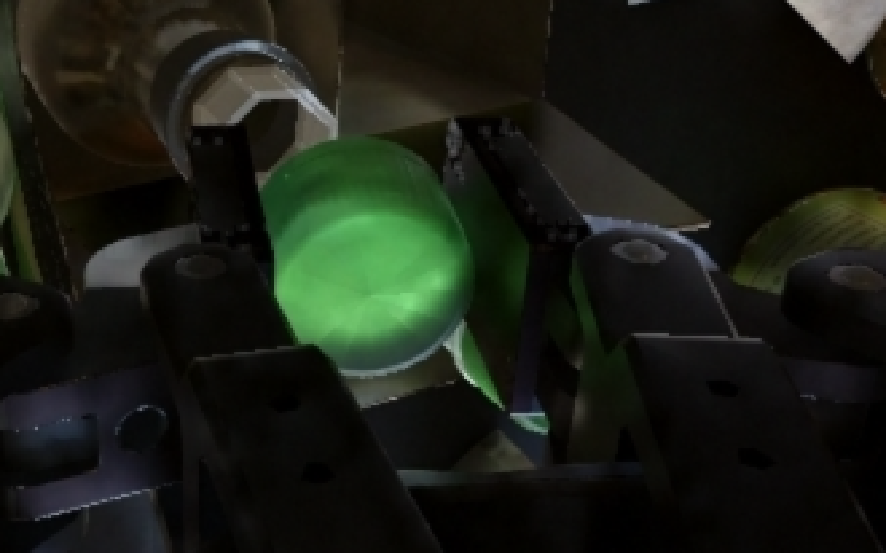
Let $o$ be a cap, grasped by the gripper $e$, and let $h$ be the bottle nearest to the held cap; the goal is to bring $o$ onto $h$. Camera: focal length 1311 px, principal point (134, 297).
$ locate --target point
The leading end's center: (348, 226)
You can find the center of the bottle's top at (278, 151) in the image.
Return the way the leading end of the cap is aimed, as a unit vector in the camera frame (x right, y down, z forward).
[-0.02, -0.53, 0.85]
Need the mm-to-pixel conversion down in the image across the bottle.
6.3
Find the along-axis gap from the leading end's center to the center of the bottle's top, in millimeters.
34.0
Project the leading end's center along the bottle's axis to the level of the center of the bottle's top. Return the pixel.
(257, 145)
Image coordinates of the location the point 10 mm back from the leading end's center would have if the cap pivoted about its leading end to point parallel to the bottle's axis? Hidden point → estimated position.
(381, 256)
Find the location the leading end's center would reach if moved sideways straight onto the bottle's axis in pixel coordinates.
(371, 233)
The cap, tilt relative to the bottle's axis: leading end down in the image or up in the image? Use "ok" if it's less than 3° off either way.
Up
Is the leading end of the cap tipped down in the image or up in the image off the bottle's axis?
Up
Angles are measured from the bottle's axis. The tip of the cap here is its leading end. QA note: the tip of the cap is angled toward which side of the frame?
Right
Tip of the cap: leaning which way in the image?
Right
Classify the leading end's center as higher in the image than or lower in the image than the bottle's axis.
Higher
